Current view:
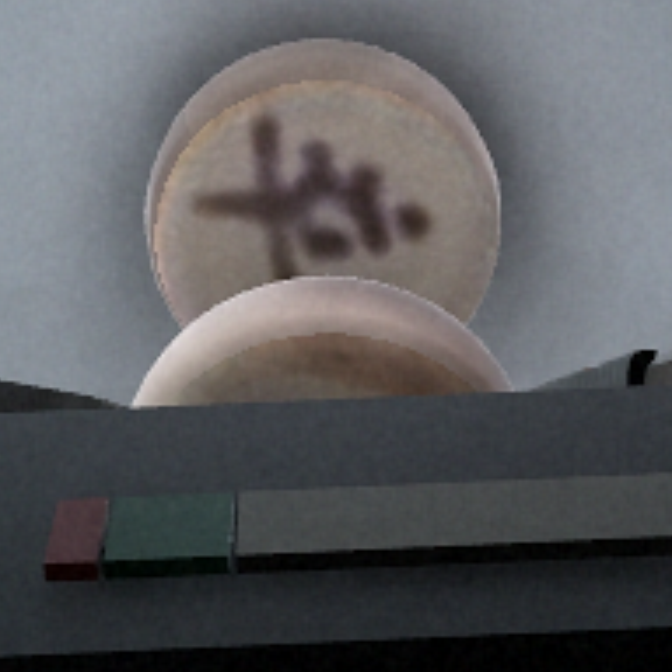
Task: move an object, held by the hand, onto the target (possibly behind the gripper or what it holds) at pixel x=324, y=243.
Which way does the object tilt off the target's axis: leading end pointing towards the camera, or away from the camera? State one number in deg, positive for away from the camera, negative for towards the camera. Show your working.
If it were straight, the object would be seen about 27° from end-on
It's seen about 26° from end-on
Its tail end leans 27 - 26 = 1° towards the camera, so its leading end points away from the camera
=> 1
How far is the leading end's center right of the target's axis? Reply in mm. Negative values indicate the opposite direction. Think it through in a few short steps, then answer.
Leading end at (325, 454), target at (324, 243)
Gap along the axis ≈ 26.4 mm
Pushed straight on, it lands at (319, 291)
Its miss has a component of 7.0 px left
Scale that way ≈ 13.51 px/mm
Offset = 7.0 / 13.51 = 0.5 mm
=> -0.5
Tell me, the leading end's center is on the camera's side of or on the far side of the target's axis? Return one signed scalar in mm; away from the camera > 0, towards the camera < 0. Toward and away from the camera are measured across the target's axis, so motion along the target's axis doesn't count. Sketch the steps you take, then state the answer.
Leading end at (325, 454), target at (324, 243)
Gap along the axis ≈ 26.4 mm
Pushed straight on, it lands at (319, 291)
Its miss has a component of 48.2 px away from the camera
Scale that way ≈ 12.43 px/mm
Offset = 48.2 / 12.43 = 3.9 mm
=> 3.9
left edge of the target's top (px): (149, 250)
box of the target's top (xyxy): [149, 80, 498, 399]
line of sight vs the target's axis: 23 degrees
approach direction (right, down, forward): [-0.04, -0.35, 0.94]
